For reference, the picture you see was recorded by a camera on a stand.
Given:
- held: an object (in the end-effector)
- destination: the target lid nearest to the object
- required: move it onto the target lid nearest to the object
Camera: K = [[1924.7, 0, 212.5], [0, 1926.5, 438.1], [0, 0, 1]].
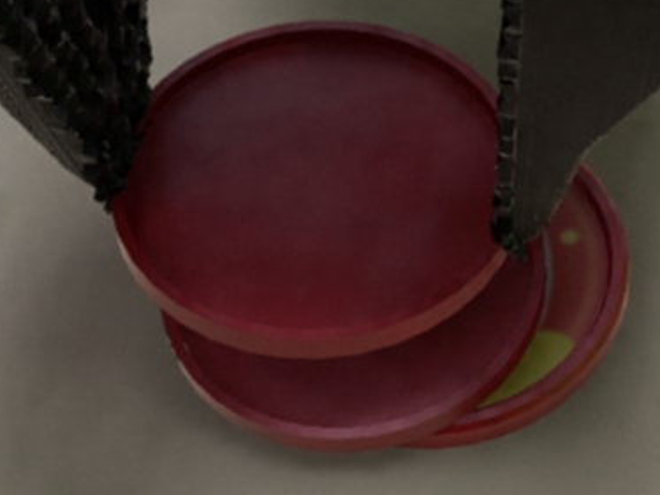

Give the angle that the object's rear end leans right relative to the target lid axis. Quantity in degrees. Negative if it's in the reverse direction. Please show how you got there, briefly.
Leading end at (316, 194)
10 mm back along its center line: (312, 139)
If it were straight, that would be at (305, 144)
The difference has a component of 8.2 px right
At about 8.53 px/mm, that's 8.2 / 8.53 = 1.0 mm
Its rear end leans asin(1.0 / 10) = 6° that way, so its leading end points left
Final answer: 6
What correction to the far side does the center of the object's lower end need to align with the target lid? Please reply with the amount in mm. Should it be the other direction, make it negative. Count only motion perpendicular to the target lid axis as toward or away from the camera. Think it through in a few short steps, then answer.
Leading end at (316, 194), target lid at (348, 266)
Gap along the axis ≈ 15.3 mm
Pushed straight on, it lands at (332, 263)
Its miss has a component of 7.0 px to the far side
Scale that way ≈ 6.44 px/mm
Offset = 7.0 / 6.44 = 1.1 mm
Final answer: -1.1
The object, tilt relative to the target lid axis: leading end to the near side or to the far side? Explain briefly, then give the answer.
Leading end at (316, 194)
10 mm back along its center line: (312, 139)
If it were straight, that would be at (305, 144)
The difference has a component of 4.0 px to the far side
At about 6.77 px/mm, that's 4.0 / 6.77 = 0.6 mm
Its rear end leans asin(0.6 / 10) = 3° that way, so its leading end points to the near side
Final answer: Near side
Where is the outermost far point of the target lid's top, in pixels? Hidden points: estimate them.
(314, 116)
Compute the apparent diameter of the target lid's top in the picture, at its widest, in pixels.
388
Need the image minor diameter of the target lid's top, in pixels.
319
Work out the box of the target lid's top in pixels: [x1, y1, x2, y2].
[158, 112, 545, 438]
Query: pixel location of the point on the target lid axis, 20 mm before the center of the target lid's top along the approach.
(328, 174)
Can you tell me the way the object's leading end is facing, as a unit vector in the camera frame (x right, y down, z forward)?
[0.09, 0.54, 0.84]
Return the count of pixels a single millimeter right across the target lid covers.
7.8
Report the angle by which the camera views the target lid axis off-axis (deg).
34
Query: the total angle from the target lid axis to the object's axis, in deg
6
